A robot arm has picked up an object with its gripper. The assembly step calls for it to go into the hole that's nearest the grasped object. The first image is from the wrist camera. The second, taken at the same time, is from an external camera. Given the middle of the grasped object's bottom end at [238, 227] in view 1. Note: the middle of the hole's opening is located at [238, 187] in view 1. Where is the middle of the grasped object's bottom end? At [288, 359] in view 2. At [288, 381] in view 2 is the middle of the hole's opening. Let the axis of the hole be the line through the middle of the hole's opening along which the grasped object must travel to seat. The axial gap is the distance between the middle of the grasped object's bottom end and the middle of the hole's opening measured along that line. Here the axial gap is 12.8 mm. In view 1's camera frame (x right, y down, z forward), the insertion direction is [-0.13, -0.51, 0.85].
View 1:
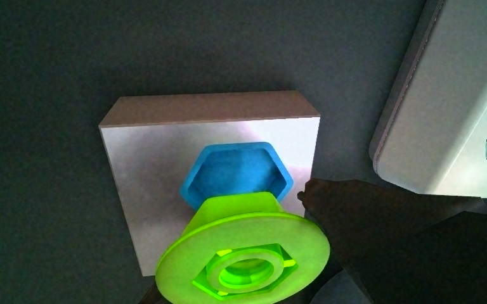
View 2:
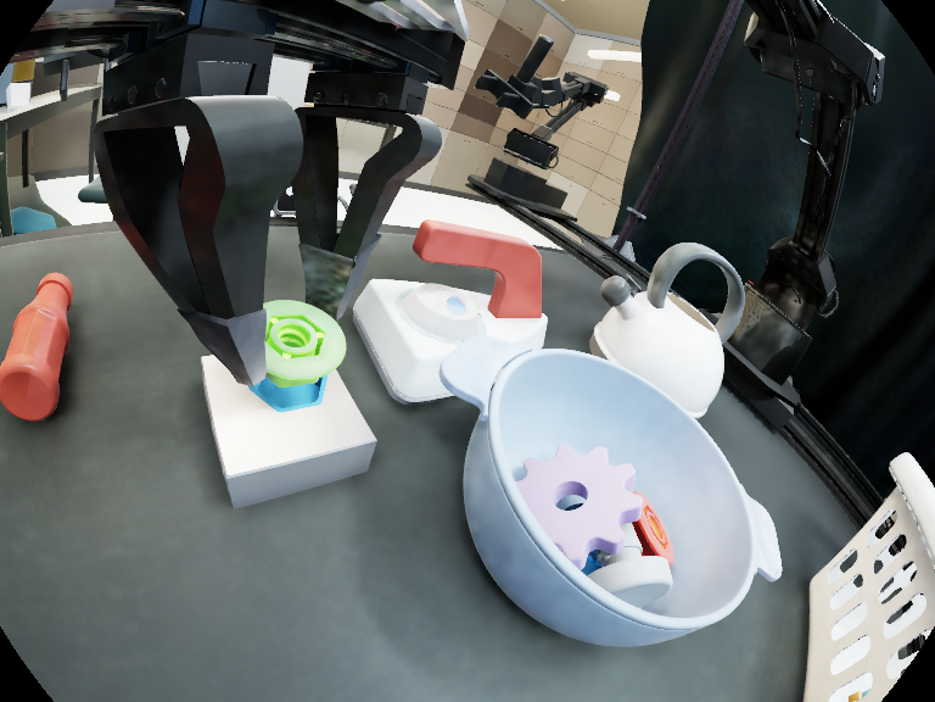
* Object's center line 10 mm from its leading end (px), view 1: [245, 265]
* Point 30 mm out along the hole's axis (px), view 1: [256, 287]
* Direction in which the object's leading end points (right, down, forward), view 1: [-0.17, -0.61, 0.78]
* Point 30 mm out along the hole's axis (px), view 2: [295, 314]
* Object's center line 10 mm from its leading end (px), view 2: [293, 339]
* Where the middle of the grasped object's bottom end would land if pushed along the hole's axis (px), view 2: [286, 385]
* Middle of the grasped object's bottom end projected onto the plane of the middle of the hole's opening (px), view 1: [232, 194]
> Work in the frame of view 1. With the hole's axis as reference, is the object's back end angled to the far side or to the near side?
Far side
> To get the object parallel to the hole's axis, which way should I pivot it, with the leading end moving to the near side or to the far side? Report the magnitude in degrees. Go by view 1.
Far side, 7.2°
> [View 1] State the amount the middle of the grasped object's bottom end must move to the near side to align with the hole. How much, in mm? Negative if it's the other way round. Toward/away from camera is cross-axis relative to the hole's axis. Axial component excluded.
+2
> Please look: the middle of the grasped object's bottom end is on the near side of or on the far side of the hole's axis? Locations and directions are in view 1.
Far side
